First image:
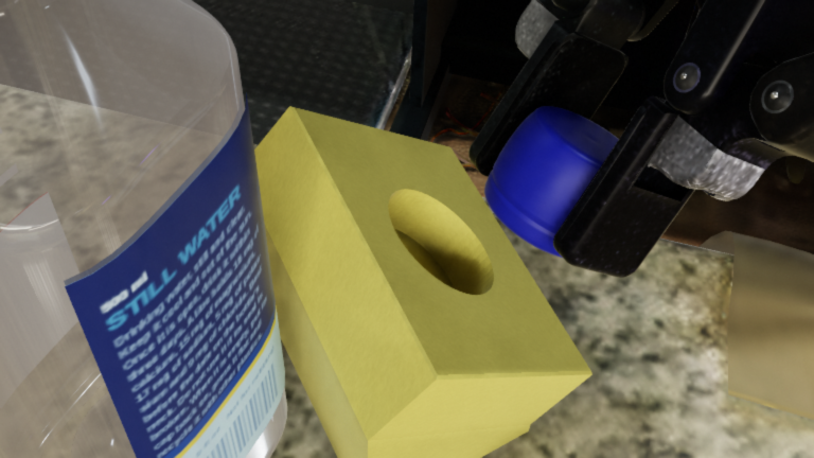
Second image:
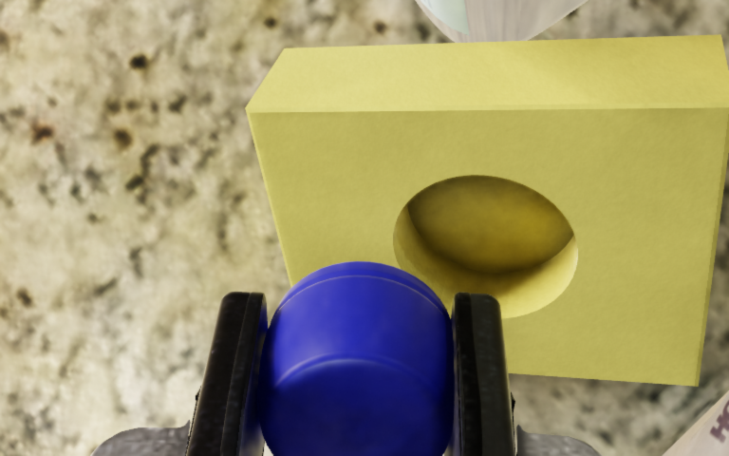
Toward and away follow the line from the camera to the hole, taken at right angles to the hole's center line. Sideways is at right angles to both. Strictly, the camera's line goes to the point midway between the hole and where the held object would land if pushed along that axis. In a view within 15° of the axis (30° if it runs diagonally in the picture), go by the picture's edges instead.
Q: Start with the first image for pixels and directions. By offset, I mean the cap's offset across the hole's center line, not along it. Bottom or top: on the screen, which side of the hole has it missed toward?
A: bottom

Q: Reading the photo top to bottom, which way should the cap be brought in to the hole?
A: Toward the top

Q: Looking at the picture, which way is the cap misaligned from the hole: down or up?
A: Down

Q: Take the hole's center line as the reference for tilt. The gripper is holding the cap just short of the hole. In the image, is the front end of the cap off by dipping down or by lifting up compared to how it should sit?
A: down

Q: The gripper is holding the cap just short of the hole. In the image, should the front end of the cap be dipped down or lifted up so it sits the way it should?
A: up

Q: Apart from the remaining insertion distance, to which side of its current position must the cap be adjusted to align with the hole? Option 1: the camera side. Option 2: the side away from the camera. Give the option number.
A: 2

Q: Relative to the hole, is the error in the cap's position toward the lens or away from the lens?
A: Toward the lens
